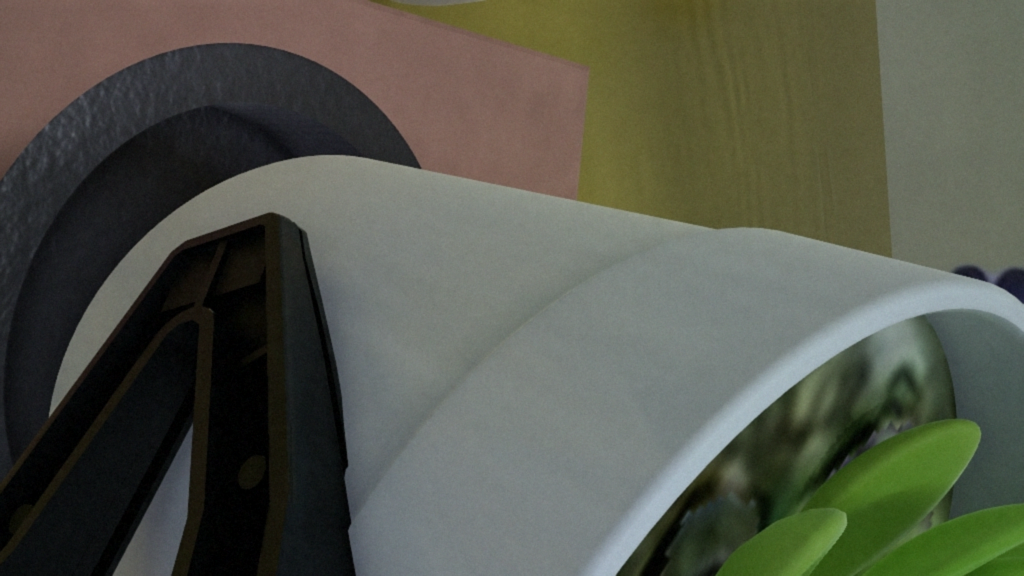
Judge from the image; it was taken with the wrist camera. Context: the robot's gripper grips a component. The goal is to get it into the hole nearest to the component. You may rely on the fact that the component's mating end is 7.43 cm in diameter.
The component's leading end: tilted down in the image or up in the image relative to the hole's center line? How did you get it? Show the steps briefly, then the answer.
Leading end at (293, 395)
30 mm back along its center line: (419, 489)
If it were straight, that would be at (452, 434)
The difference has a component of 60.6 px down in the image
At about 8.17 px/mm, that's 60.6 / 8.17 = 7.4 mm
Its rear end leans asin(7.4 / 30) = 14° that way, so its leading end points up in the image
So: up
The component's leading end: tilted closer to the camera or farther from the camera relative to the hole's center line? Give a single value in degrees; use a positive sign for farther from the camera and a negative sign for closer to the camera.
5
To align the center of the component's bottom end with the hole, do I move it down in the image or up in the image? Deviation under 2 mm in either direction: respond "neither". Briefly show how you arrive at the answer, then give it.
Leading end at (293, 395), hole at (249, 359)
Gap along the axis ≈ 11.5 mm
Pushed straight in, it lands at (241, 382)
Its miss has a component of 23.8 px down in the image
Scale that way ≈ 6.83 px/mm
Offset = 23.8 / 6.83 = 3.5 mm
So: up
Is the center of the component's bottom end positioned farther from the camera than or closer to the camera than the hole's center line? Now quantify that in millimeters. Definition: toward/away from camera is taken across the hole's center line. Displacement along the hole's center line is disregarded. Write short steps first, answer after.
Leading end at (293, 395), hole at (249, 359)
Gap along the axis ≈ 11.5 mm
Pushed straight in, it lands at (241, 382)
Its miss has a component of 2.7 px closer to the camera
Scale that way ≈ 5.31 px/mm
Offset = 2.7 / 5.31 = 0.5 mm
So: closer, 0.5 mm
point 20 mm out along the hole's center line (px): (343, 381)
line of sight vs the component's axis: 40°
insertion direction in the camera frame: [-0.78, -0.11, 0.62]
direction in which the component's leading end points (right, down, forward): [-0.65, -0.32, 0.69]
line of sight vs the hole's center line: 40°
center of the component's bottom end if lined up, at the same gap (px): (301, 371)
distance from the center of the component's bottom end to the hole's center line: 3.5 mm
